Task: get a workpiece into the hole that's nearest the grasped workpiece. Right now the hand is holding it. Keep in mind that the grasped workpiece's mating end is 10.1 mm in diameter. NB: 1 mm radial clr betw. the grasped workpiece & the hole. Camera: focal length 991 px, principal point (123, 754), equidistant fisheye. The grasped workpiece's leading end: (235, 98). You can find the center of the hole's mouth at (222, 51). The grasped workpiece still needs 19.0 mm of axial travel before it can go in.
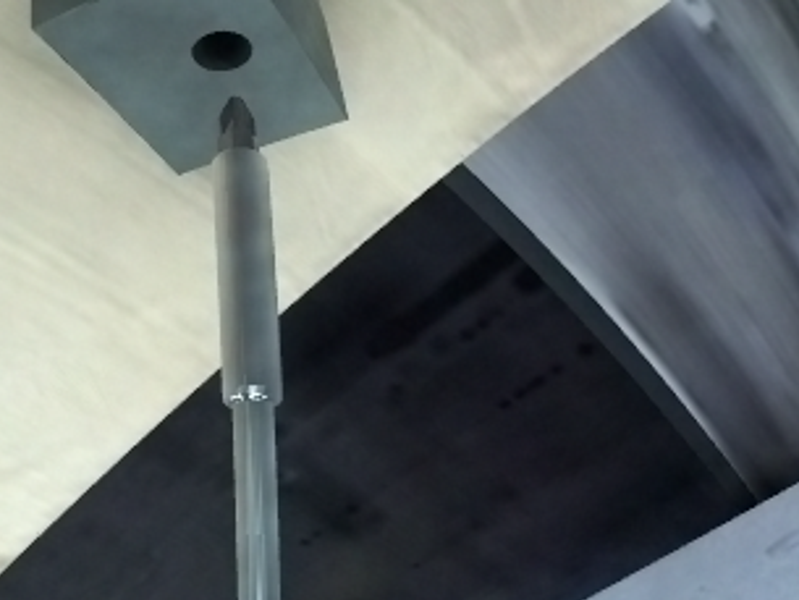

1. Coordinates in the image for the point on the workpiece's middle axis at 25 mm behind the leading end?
(243, 212)
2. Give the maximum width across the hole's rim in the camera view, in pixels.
61 px
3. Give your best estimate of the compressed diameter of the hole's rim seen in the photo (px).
40 px
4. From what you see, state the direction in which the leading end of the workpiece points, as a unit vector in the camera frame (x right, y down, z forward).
[-0.02, -1.00, -0.07]
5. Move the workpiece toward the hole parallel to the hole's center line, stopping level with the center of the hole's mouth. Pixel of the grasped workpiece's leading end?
(224, 32)
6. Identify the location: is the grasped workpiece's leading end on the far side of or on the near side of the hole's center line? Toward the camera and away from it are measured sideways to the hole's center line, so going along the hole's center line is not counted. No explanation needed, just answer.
Near side
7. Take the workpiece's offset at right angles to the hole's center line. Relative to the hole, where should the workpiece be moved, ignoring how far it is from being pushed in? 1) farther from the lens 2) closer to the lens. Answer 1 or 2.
1
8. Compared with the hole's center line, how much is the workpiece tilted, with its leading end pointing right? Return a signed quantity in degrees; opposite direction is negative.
4
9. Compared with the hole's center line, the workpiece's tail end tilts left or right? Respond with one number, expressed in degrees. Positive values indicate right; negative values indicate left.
-4
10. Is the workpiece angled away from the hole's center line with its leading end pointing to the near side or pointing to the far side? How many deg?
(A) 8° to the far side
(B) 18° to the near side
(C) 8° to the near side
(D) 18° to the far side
C
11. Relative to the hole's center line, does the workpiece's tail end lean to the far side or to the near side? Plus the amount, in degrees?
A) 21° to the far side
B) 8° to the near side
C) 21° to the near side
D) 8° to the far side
D
